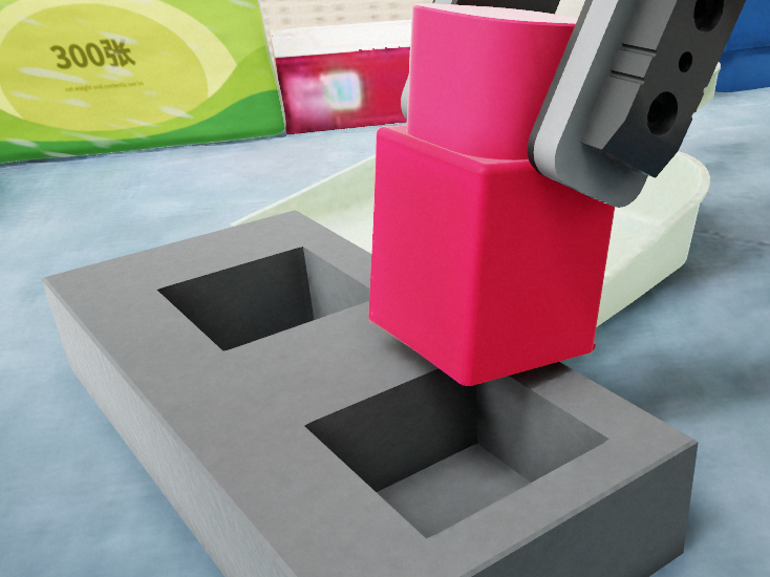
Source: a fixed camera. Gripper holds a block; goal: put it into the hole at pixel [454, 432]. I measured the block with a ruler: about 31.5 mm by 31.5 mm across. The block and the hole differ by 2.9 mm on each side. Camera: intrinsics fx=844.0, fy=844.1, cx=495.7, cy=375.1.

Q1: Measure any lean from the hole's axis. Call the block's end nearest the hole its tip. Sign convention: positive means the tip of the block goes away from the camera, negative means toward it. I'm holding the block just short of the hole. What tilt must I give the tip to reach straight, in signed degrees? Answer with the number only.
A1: 5

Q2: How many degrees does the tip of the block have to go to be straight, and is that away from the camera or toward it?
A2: 5°, away from the camera

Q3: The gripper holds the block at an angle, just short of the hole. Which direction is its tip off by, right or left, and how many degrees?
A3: Left, 7 degrees

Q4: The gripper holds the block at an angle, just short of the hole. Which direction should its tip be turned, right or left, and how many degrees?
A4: Right, 7 degrees

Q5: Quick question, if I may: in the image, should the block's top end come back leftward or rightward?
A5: It should come back 7° leftward.

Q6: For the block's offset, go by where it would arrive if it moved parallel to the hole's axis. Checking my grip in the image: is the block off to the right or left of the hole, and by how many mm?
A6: Right, 5.6 mm

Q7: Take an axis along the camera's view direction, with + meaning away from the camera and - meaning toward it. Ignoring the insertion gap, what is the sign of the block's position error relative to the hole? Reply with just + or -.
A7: +

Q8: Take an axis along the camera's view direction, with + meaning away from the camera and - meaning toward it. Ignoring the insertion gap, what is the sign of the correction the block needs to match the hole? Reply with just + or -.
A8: -
